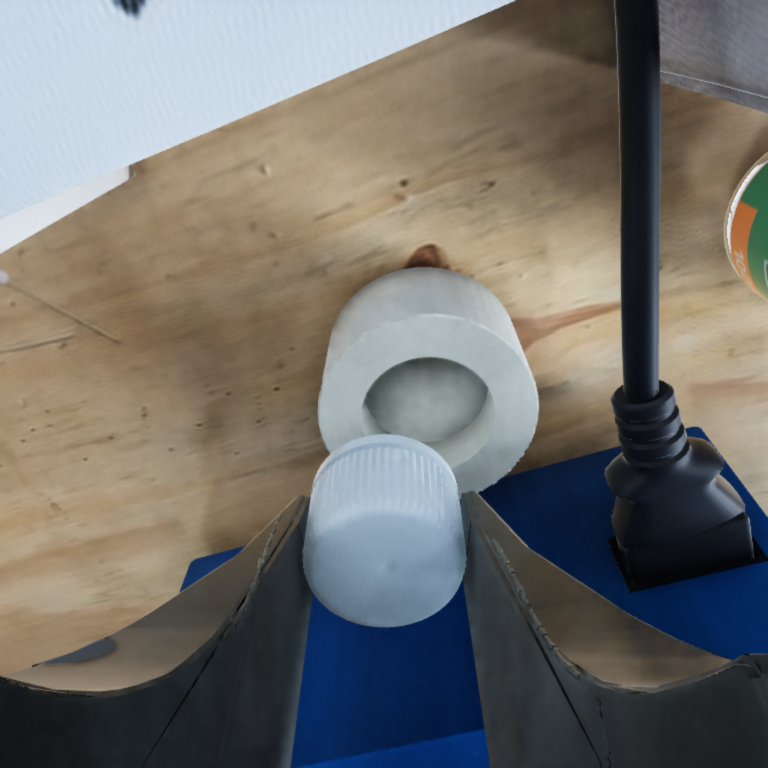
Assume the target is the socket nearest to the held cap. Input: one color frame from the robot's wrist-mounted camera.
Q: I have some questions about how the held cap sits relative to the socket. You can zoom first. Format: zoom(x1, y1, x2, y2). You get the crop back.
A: zoom(240, 300, 560, 620)
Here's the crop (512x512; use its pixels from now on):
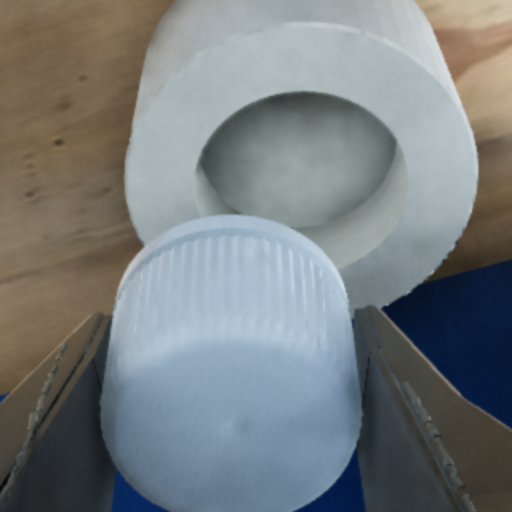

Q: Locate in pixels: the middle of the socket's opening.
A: [300, 187]

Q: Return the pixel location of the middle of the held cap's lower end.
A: [231, 314]

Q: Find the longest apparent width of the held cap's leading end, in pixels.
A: 233

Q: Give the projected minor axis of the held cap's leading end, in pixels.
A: 190

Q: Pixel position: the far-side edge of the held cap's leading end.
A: [236, 404]

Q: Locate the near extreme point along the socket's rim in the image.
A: [298, 91]

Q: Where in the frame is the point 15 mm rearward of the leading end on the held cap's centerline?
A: [231, 386]

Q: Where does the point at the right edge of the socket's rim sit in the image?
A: [408, 183]

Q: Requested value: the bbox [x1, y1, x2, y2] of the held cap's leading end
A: [115, 214, 348, 405]

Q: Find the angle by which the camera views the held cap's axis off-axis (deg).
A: 36

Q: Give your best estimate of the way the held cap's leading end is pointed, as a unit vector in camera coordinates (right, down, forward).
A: [0.01, -0.45, 0.89]

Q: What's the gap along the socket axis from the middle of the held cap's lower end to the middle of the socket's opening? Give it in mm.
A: 28.7 mm

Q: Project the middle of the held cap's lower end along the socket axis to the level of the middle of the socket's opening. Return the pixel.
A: [233, 203]

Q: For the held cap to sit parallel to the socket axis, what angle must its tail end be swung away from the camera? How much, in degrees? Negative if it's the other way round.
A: 1

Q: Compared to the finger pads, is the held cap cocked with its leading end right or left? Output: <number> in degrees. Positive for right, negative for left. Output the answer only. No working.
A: -1

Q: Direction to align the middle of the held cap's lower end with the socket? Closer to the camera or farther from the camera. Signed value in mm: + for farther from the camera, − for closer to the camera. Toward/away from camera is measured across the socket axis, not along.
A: -2.5

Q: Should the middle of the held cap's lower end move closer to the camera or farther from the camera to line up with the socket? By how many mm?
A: 2.5 mm closer
